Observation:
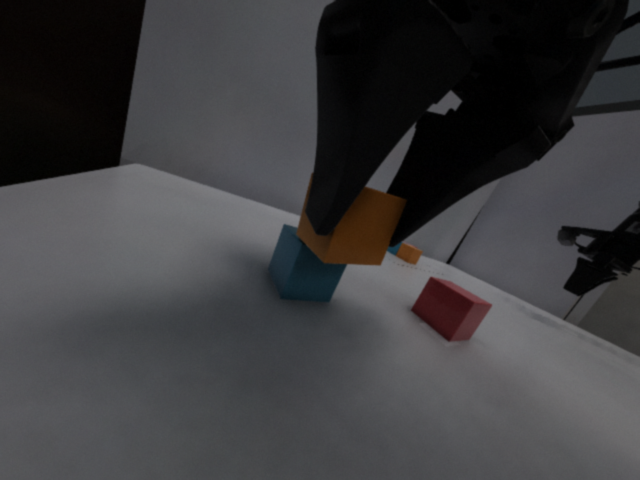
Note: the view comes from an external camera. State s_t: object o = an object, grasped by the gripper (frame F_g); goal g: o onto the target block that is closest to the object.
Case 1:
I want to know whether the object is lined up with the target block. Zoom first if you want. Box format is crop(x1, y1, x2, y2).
crop(240, 120, 470, 350)
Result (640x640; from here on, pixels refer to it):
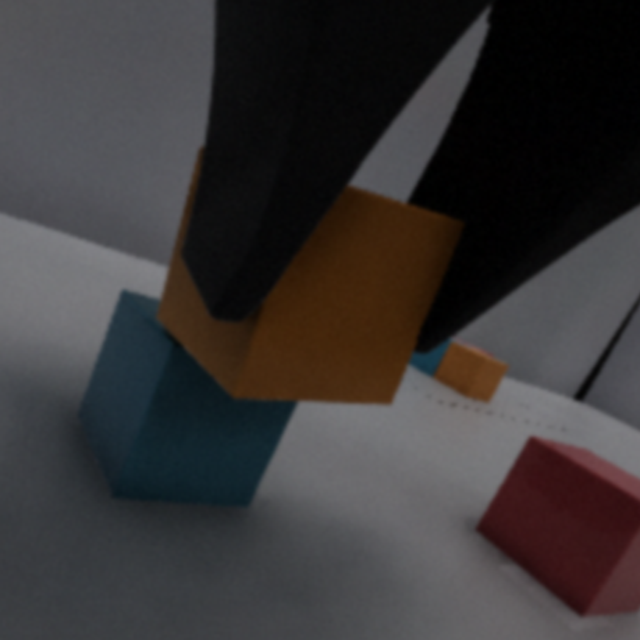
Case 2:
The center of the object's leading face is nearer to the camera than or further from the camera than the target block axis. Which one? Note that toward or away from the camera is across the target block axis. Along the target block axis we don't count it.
nearer
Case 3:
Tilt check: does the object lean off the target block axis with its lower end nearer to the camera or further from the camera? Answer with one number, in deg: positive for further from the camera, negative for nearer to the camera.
5
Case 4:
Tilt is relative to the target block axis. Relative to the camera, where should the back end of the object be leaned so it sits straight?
Away from the camera
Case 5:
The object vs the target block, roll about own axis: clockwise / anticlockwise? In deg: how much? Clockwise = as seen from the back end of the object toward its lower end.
1° anticlockwise
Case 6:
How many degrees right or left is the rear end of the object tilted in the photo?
6° left.
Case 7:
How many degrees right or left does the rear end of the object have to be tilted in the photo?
6° right.
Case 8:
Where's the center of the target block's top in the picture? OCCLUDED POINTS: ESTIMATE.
(212, 330)
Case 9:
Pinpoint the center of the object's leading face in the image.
(267, 360)
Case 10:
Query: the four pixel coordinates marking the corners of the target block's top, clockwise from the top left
(120, 287), (239, 322), (312, 378), (172, 343)
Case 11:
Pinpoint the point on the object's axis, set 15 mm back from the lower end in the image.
(287, 296)
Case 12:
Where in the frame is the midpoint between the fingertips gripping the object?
(305, 305)
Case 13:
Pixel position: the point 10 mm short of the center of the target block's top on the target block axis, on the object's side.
(226, 296)
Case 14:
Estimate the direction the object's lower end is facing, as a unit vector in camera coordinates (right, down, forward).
[-0.27, 0.92, 0.28]
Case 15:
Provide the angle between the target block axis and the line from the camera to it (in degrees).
78
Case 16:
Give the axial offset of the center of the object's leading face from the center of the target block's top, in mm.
4
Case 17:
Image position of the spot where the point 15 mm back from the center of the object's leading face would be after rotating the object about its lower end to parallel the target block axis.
(294, 298)
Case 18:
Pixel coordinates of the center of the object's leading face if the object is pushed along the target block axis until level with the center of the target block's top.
(261, 374)
